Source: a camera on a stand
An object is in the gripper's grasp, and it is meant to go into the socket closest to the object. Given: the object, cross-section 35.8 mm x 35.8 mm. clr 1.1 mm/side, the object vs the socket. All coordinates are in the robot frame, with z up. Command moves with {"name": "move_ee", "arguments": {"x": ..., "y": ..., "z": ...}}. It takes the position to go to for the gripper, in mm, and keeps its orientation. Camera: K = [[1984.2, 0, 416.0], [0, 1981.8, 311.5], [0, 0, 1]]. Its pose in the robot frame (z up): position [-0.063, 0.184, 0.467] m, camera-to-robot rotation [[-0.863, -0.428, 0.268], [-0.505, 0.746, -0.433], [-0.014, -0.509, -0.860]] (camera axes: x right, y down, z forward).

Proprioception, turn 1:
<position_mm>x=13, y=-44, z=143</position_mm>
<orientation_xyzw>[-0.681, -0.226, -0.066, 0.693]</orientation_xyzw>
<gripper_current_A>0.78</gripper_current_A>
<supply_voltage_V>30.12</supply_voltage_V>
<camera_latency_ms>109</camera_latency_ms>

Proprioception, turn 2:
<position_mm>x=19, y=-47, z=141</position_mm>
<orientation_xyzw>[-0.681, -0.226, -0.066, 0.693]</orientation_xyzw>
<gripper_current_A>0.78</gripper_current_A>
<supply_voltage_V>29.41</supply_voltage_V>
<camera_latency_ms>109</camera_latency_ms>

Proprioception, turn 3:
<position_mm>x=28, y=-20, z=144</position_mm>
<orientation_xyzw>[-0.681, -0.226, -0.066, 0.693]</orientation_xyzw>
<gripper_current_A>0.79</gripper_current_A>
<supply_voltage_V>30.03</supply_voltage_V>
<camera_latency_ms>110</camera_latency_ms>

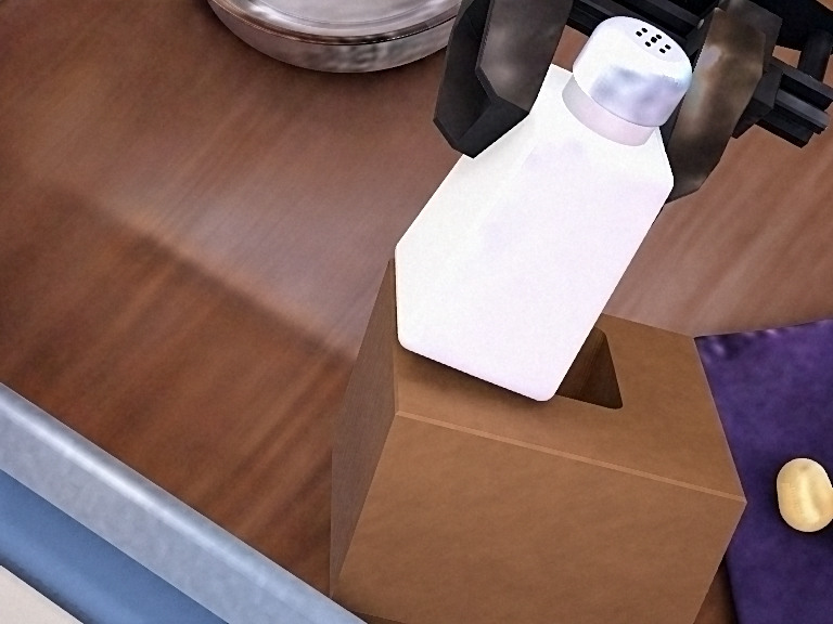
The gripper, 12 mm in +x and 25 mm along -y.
{"name": "move_ee", "arguments": {"x": 40, "y": -45, "z": 144}}
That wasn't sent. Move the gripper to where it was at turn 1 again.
{"name": "move_ee", "arguments": {"x": 13, "y": -44, "z": 143}}
